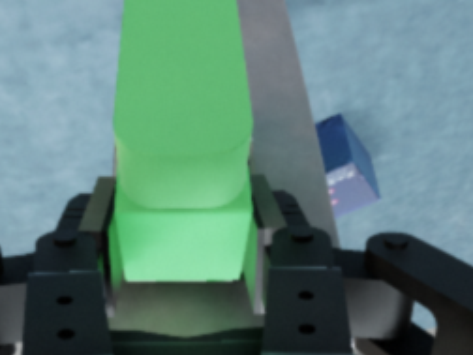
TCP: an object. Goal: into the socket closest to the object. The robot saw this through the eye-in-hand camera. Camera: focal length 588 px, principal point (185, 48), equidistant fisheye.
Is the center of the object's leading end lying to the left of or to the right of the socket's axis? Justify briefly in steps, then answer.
Leading end at (181, 188), socket at (206, 188)
Gap along the axis ≈ 4.8 mm
Pushed straight in, it lands at (181, 196)
Its miss has a component of 25.4 px left
Scale that way ≈ 3.23 px/mm
Offset = 25.4 / 3.23 = 7.9 mm
So: Left
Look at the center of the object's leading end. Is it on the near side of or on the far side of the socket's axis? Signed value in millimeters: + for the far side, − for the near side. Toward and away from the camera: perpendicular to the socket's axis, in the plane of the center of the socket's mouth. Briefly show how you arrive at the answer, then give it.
Leading end at (181, 188), socket at (206, 188)
Gap along the axis ≈ 4.8 mm
Pushed straight in, it lands at (181, 196)
Its miss has a component of 9.4 px to the near side
Scale that way ≈ 2.69 px/mm
Offset = 9.4 / 2.69 = 3.5 mm
So: -3.5
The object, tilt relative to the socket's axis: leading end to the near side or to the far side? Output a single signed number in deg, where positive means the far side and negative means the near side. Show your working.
If it were straight, the object would be seen about 33° from end-on
It's seen about 34° from end-on
Its rear end leans 34 - 33 = 1° to the far side, so its leading end points to the near side
So: -1
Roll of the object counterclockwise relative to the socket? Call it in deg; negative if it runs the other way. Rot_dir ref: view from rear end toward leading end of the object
-1
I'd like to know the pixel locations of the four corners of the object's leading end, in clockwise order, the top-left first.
(133, 111), (226, 110), (241, 281), (125, 282)
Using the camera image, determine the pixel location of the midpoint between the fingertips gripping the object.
(182, 218)
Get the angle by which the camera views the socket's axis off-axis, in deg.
33
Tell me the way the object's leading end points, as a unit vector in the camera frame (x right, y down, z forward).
[-0.02, 0.74, 0.67]
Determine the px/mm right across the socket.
3.2
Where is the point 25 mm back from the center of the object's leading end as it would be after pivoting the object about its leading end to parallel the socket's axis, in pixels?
(181, 137)
